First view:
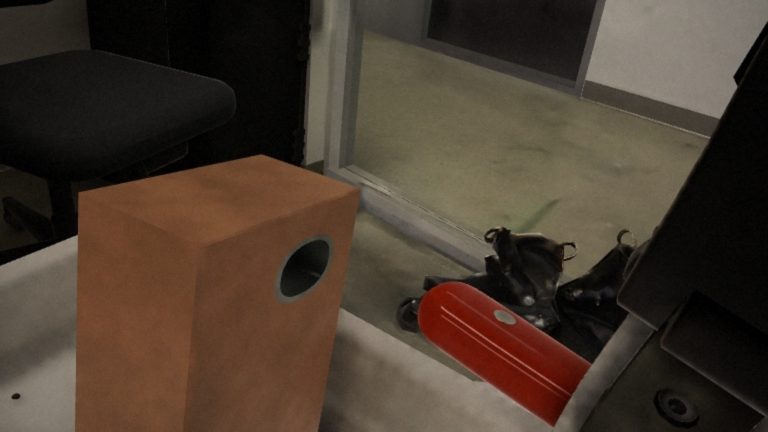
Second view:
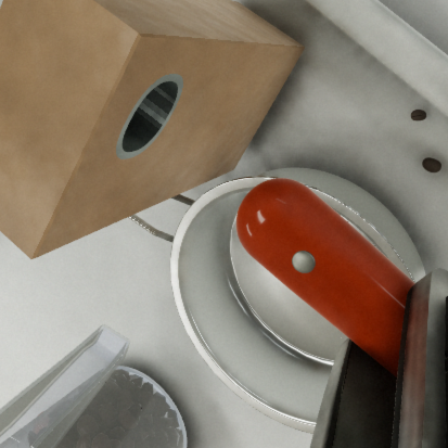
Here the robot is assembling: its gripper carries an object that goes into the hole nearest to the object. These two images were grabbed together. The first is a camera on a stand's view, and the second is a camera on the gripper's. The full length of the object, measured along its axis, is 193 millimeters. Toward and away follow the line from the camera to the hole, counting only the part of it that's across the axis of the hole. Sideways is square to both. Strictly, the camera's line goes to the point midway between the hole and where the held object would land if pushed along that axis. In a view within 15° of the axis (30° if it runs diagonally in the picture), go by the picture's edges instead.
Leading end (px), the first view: (427, 296)
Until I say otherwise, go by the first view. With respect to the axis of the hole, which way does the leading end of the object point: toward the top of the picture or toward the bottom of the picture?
Up
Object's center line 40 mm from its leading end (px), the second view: (398, 324)
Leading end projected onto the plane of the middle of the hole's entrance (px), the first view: (312, 250)
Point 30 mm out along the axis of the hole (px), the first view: (423, 316)
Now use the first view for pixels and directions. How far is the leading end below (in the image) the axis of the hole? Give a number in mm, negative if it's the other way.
-4.2
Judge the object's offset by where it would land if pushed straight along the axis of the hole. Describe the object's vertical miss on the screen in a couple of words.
Too far up
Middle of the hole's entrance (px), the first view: (306, 267)
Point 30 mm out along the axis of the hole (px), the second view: (254, 197)
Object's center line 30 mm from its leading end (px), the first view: (552, 381)
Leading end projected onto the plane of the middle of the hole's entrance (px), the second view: (142, 112)
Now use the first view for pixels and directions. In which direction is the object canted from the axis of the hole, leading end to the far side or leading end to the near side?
Far side
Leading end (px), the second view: (247, 193)
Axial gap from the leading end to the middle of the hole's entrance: 29.3 mm
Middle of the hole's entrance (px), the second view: (150, 117)
